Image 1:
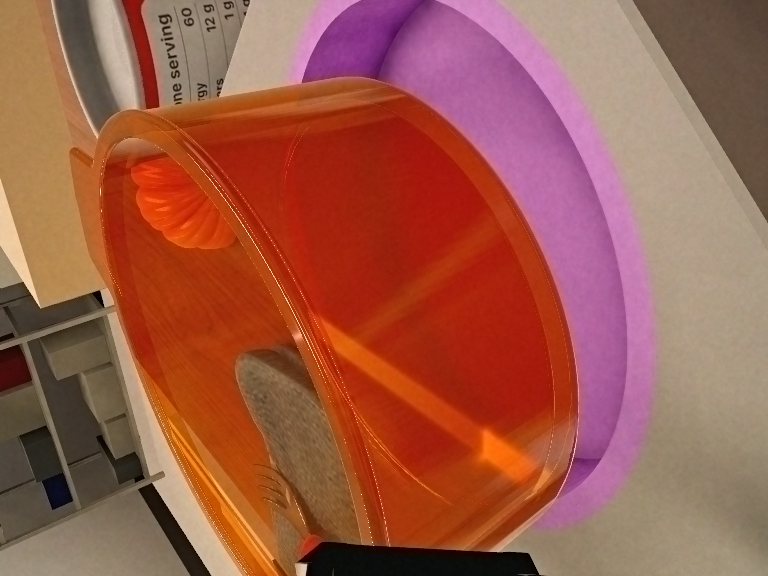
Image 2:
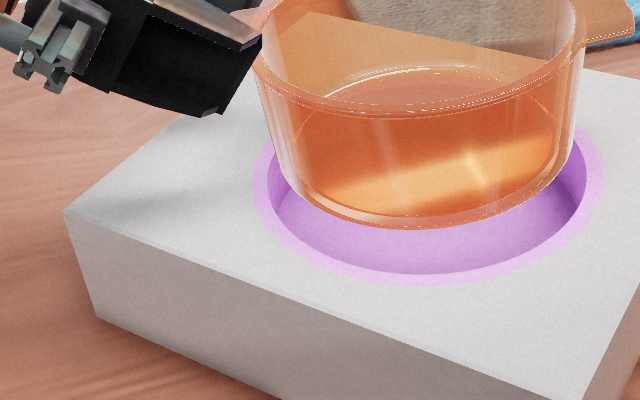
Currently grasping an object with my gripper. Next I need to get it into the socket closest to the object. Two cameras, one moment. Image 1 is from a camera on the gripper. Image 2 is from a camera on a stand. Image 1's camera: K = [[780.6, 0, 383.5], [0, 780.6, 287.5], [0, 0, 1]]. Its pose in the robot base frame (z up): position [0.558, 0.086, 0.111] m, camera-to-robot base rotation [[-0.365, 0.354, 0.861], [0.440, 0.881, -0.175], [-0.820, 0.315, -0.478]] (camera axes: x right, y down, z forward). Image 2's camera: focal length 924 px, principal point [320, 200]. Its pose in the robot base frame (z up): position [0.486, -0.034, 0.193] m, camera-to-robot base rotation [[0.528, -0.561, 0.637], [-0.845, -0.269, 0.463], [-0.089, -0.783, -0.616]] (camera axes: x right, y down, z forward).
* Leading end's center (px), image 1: [406, 309]
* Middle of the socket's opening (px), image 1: [421, 264]
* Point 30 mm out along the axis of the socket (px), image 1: [261, 324]
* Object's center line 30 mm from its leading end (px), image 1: [255, 377]
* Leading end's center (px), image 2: [422, 141]
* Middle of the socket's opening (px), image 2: [423, 166]
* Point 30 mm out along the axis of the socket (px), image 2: [421, 71]
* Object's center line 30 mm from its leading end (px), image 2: [415, 47]
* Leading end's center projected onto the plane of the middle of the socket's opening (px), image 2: [422, 146]
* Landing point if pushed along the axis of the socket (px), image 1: [413, 306]
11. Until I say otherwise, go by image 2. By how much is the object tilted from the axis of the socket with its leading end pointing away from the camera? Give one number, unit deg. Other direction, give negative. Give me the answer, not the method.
0
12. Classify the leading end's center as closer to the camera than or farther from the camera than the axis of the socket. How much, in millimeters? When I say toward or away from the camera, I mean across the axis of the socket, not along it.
Farther, 10 mm
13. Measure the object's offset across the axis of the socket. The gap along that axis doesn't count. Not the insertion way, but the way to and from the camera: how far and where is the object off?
10 mm too far from the camera
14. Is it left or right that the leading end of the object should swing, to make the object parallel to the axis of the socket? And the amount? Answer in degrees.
Left, 2°
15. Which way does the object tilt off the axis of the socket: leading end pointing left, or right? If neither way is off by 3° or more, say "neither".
neither
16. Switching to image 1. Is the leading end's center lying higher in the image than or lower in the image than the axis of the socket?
Lower
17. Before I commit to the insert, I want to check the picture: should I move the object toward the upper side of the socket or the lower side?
Move it toward the upper side in the picture.
